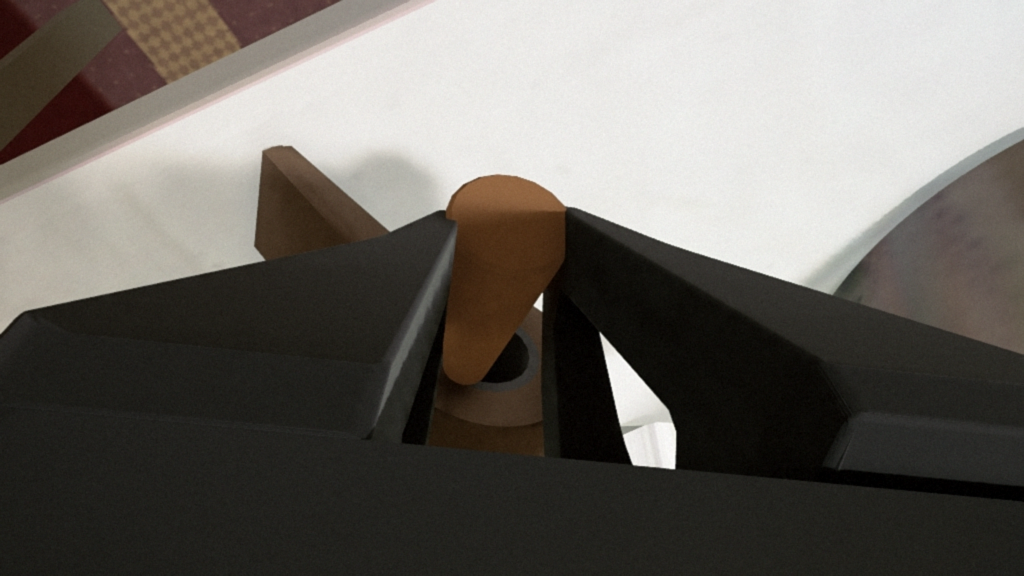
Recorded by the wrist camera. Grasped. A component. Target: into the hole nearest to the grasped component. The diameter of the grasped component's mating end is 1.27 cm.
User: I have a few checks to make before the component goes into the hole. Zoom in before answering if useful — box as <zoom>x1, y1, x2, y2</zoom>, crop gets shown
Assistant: <zoom>240, 80, 690, 530</zoom>
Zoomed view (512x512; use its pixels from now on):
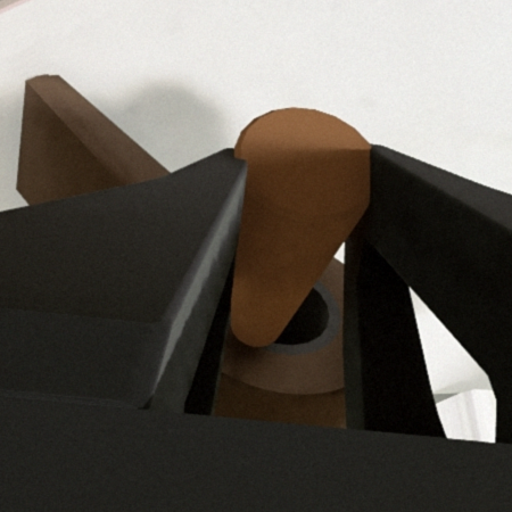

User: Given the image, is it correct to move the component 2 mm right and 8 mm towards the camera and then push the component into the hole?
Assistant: Not yet. That move goes the wrong way. Swing the component's back end 16° away from the camera, pivoting on its leading end. Shift the component 2 mm right and 8 mm away from the camera. Then push it straight in.

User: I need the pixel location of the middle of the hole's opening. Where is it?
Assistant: [278, 305]

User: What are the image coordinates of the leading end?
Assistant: [254, 328]

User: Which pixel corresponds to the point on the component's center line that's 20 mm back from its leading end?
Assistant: [278, 255]

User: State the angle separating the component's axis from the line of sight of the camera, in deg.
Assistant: 30

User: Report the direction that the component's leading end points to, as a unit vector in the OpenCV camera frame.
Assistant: [-0.21, 0.57, 0.80]

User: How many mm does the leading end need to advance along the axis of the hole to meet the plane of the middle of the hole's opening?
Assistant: 1 mm

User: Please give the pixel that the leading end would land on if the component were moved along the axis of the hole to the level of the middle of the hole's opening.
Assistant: [252, 333]
